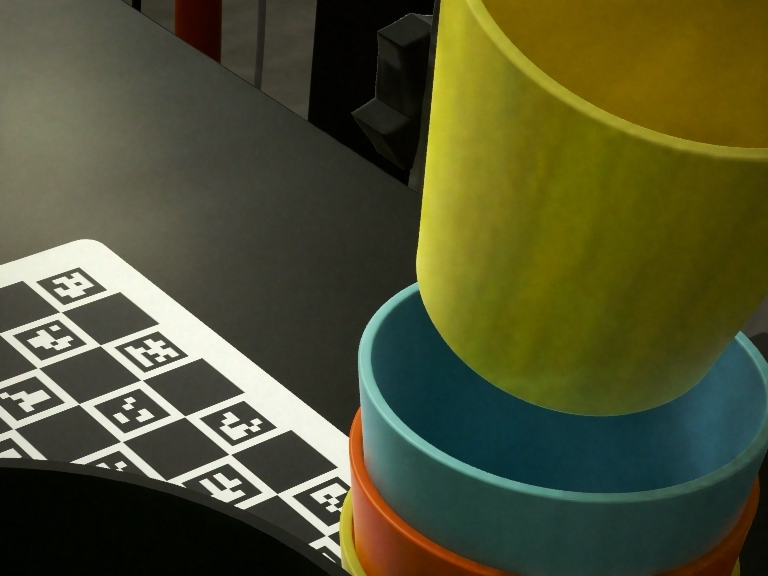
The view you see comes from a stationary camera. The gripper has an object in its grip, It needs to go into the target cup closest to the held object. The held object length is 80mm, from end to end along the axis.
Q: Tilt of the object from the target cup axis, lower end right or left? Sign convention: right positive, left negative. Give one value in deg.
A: -8
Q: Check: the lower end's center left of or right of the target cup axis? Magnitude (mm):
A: 1.8 mm left
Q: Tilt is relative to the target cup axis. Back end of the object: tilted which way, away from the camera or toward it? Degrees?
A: Toward the camera, 18°
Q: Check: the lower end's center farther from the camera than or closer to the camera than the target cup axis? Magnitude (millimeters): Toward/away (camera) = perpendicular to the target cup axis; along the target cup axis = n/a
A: 2.8 mm farther
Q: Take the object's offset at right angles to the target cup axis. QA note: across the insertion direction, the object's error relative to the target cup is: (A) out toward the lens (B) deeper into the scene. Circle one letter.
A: B
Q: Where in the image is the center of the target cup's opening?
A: (568, 370)
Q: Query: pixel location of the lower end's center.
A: (571, 290)
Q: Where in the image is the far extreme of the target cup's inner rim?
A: (583, 268)
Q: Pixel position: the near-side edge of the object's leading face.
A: (544, 412)
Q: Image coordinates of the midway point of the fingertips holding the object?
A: (647, 89)
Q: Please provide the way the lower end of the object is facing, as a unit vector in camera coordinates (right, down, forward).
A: [-0.17, 0.61, 0.77]
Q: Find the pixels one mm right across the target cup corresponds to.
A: 5.4
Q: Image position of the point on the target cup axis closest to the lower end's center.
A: (579, 300)
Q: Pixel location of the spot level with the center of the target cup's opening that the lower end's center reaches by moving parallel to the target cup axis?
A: (560, 360)
